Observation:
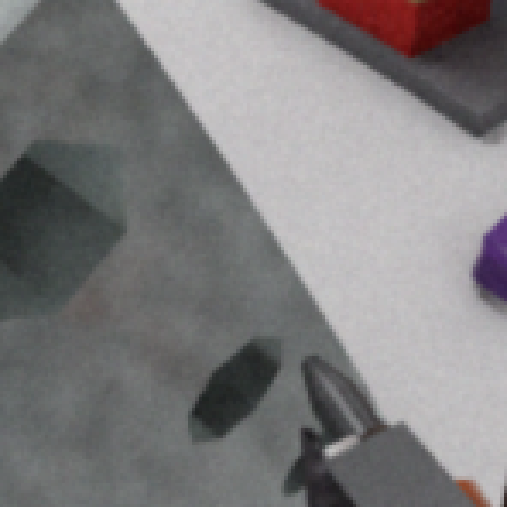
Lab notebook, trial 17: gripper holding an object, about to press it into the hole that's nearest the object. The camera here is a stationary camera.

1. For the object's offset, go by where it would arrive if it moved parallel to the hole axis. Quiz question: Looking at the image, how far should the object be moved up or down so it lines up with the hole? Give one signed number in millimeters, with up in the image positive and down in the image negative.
-6.9 mm
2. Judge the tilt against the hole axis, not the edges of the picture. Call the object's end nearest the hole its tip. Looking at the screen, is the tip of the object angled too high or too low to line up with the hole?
Too high
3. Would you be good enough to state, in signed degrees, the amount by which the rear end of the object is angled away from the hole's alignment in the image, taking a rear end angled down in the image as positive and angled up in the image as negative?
+15.7°
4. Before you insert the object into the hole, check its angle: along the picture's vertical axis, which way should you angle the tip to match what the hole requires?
Down
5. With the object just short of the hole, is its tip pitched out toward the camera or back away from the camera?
Back away from the camera
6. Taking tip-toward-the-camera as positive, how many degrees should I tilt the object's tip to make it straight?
6.2 degrees
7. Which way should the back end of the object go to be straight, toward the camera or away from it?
Away from the camera, by 6.2°.
